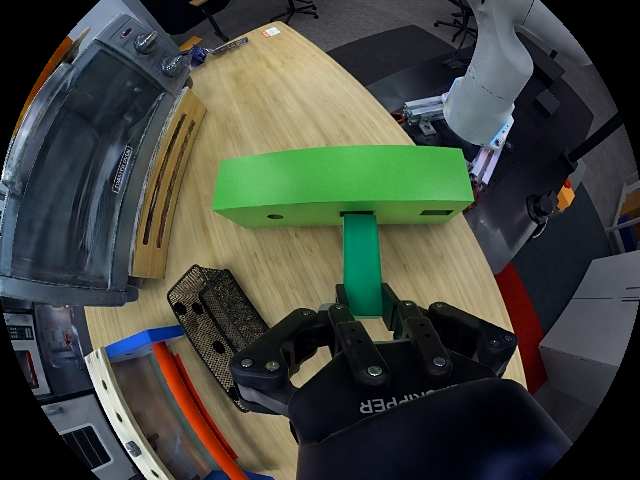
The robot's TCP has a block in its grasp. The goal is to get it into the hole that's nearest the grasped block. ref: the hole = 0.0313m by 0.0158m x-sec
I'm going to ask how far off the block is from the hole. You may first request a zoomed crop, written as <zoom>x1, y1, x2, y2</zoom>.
<zoom>280, 200, 420, 340</zoom>
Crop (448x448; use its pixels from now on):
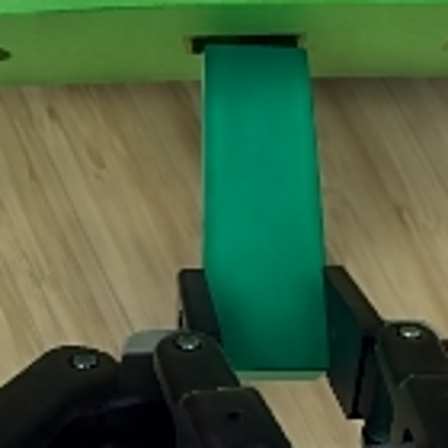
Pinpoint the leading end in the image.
[253, 58]
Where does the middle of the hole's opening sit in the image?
[244, 44]
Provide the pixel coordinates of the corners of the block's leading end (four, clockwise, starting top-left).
[203, 42], [307, 45], [299, 74], [201, 71]
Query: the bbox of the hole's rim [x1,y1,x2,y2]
[189, 34, 300, 53]
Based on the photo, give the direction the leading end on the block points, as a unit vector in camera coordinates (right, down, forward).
[0.05, -0.85, 0.52]
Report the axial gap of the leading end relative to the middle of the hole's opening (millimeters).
4.4
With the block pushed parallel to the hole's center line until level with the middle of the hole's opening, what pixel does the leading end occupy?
[252, 44]
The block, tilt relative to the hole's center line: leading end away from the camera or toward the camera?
Away
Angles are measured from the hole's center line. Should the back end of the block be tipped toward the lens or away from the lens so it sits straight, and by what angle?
Away from the lens, 20°
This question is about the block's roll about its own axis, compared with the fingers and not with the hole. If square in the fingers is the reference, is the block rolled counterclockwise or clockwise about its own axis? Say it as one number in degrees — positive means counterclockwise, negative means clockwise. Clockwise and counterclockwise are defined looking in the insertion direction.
2
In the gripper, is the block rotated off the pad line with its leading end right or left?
Right
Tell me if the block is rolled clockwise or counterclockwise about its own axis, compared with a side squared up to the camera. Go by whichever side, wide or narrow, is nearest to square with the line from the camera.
Clockwise
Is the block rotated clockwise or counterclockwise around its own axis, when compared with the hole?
Clockwise
